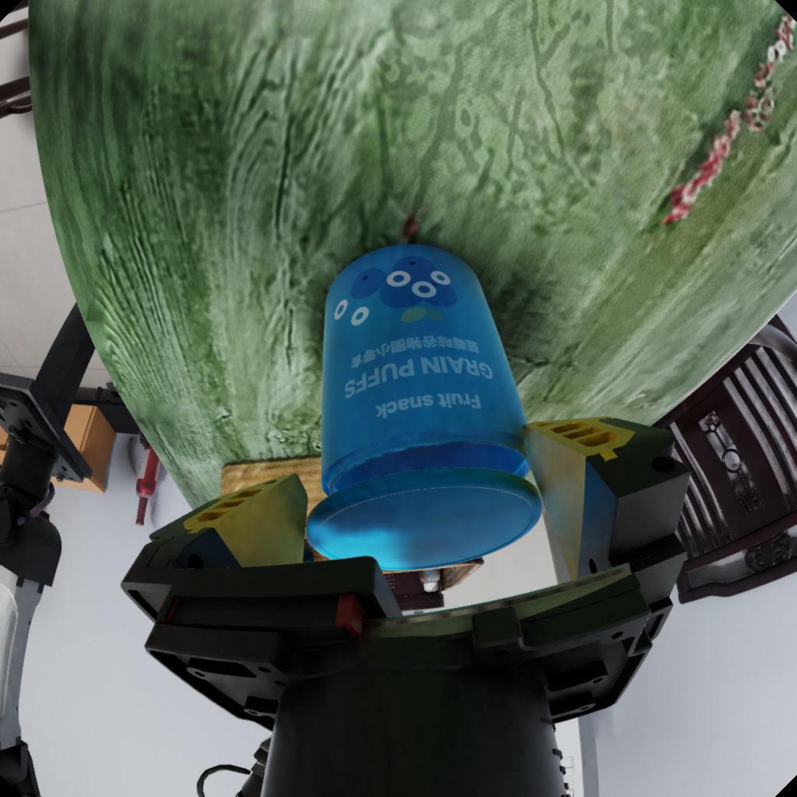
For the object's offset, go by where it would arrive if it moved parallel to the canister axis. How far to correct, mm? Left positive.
-5 mm
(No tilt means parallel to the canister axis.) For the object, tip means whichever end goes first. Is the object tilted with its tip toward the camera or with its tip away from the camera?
It's tilted 8° with its tip away from the camera.
